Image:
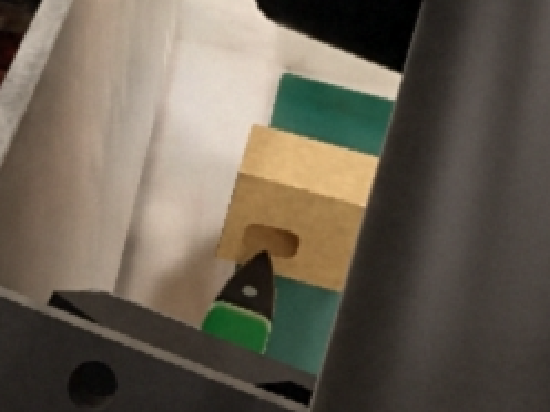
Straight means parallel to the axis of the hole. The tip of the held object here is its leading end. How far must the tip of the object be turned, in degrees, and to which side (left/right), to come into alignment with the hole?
7 degrees, left

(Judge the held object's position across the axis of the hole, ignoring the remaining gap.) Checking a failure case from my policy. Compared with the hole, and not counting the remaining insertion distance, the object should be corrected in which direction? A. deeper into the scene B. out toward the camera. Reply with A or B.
B

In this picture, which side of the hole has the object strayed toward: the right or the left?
It has strayed toward the left.

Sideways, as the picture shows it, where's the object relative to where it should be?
Too far left
